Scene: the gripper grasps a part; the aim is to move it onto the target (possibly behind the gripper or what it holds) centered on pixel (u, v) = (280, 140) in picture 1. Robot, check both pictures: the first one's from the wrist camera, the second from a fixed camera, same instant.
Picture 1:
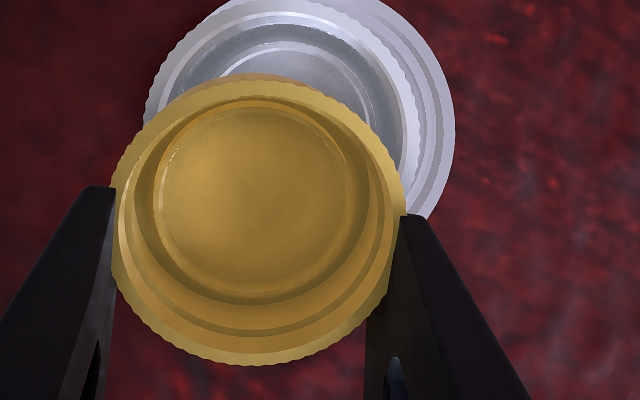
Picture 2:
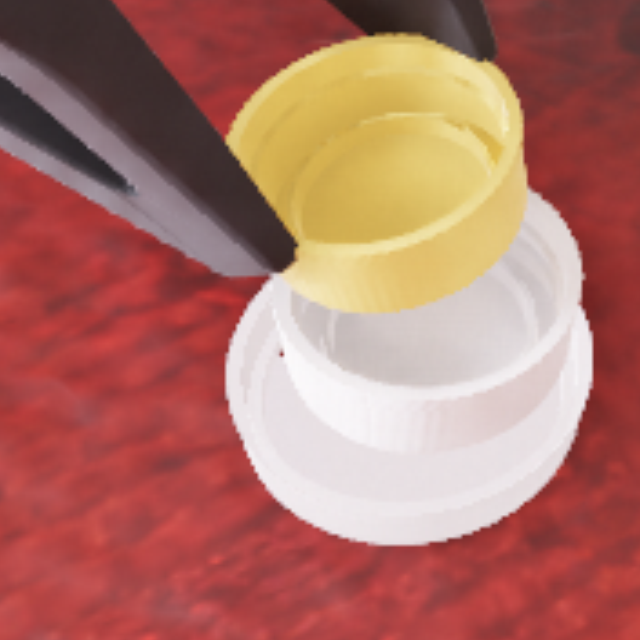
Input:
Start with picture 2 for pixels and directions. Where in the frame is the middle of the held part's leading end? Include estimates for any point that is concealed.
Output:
(399, 210)
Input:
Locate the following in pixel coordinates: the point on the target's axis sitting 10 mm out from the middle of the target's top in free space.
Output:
(430, 216)
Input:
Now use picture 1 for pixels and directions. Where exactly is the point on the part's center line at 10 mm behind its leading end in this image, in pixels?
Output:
(257, 222)
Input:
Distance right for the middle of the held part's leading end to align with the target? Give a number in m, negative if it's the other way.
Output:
0.0031
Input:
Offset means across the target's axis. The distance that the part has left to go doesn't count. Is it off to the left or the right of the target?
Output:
left
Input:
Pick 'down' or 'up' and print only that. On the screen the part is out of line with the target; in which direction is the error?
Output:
down
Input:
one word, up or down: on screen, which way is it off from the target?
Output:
down
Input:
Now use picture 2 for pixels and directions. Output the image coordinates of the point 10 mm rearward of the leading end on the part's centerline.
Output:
(380, 155)
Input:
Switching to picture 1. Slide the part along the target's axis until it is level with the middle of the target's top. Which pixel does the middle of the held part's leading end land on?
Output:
(256, 189)
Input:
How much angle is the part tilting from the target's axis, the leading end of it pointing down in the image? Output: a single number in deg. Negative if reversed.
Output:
-8
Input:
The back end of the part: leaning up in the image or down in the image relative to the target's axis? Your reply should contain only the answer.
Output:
down
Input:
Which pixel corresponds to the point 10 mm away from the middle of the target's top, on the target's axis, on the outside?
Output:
(275, 149)
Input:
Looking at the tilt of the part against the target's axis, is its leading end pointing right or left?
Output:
left
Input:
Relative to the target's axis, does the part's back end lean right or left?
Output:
right
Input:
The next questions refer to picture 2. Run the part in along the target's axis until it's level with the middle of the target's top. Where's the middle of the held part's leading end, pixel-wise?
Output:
(400, 233)
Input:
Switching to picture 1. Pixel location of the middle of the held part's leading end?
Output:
(253, 194)
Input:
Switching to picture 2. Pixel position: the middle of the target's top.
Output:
(431, 272)
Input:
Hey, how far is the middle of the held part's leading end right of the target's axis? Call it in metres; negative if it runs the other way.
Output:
-0.0034
